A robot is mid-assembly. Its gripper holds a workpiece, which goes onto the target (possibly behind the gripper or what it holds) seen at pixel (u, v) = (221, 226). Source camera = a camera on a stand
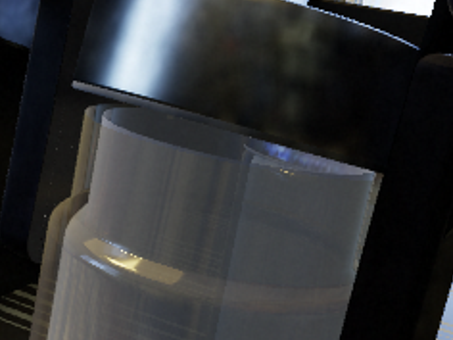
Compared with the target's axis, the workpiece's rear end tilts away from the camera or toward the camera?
away
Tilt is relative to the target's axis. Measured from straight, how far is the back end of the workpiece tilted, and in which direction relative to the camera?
8°, away from the camera
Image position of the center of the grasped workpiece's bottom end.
[243, 135]
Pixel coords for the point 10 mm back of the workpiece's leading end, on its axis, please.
[264, 58]
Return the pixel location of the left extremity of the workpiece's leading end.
[75, 88]
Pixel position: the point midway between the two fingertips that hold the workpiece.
[197, 317]
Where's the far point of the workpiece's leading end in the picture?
[241, 134]
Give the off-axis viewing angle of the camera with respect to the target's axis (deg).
75
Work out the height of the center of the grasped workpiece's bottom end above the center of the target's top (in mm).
12
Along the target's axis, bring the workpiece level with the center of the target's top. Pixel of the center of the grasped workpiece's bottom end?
[224, 227]
